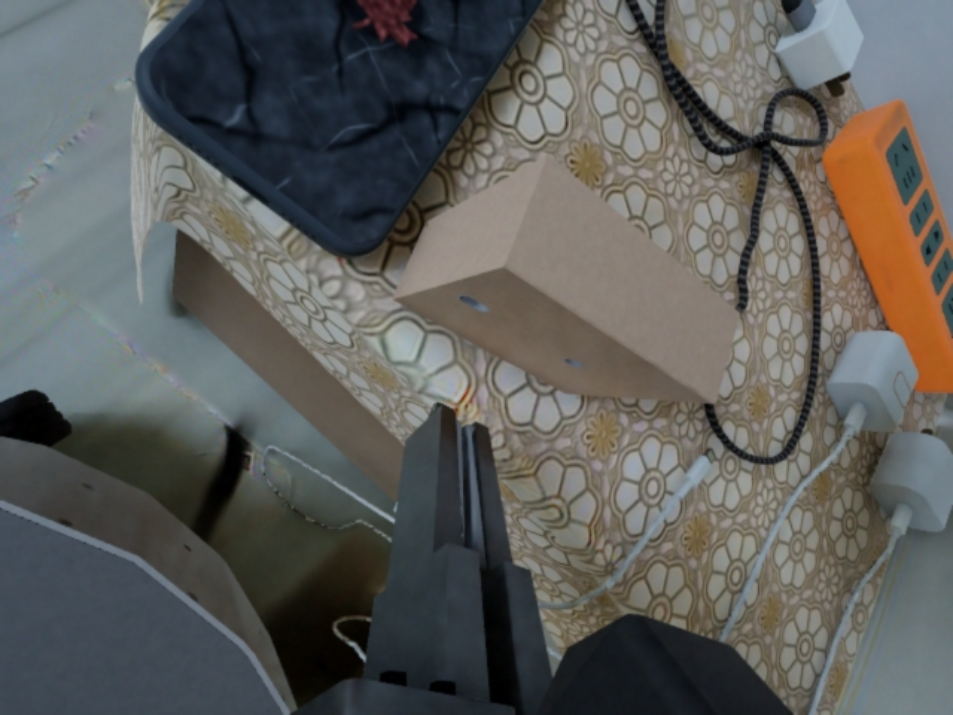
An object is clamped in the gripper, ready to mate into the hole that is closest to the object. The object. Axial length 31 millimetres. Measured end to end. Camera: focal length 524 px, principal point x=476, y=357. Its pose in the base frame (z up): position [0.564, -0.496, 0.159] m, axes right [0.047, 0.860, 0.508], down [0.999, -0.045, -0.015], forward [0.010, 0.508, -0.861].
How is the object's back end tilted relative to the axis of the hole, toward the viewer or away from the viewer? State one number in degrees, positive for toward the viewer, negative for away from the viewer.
0
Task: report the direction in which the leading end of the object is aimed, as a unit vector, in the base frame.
[-0.88, 0.48, 0.01]
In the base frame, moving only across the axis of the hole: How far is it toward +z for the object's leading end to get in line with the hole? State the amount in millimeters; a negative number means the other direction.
3.1
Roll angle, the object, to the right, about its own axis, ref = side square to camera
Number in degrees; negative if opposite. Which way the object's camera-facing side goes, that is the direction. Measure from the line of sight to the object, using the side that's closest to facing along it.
27
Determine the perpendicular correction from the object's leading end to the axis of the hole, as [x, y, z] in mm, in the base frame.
[-2.4, -4.6, 3.1]
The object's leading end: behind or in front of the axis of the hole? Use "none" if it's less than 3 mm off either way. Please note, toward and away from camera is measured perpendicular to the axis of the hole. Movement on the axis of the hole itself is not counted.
behind
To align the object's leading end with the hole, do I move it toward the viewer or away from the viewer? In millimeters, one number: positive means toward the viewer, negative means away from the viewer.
5.1
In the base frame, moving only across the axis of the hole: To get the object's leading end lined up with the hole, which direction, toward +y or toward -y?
-y
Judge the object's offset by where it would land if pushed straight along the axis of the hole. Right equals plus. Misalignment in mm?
3.3 mm
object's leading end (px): x=445, y=405
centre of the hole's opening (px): x=473, y=303
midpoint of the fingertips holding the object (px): x=446, y=436
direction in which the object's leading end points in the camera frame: [0.37, -0.90, 0.23]
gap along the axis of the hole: 28.3 mm
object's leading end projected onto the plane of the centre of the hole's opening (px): x=482, y=313
